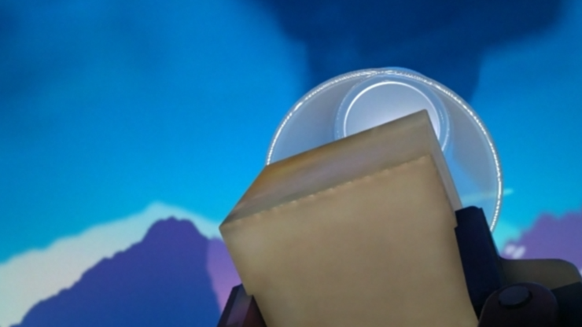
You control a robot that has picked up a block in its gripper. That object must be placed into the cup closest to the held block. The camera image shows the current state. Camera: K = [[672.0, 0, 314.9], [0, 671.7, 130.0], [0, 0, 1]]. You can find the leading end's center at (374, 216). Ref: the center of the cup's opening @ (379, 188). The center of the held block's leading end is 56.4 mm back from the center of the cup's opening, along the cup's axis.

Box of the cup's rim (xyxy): [268, 75, 496, 294]
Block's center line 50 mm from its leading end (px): (360, 293)
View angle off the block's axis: 20°
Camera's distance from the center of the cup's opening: 25.6 cm
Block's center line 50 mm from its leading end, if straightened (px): (360, 287)
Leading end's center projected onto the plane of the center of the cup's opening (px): (383, 169)
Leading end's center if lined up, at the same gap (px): (369, 241)

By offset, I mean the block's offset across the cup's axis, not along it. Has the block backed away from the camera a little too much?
No

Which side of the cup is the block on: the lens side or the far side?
the lens side

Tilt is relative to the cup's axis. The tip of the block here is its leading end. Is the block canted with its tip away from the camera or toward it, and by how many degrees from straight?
Tip toward the camera, 2°
